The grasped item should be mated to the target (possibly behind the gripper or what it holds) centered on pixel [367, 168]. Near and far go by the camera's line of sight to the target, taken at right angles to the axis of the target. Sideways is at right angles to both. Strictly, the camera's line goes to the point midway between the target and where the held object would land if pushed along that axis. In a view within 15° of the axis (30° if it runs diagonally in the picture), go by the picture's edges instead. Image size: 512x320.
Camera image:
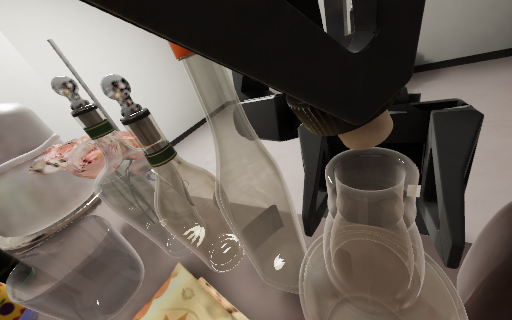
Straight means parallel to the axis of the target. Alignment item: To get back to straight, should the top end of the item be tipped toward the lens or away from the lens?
The top end should be tipped 16° away from the lens.
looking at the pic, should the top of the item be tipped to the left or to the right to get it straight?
right
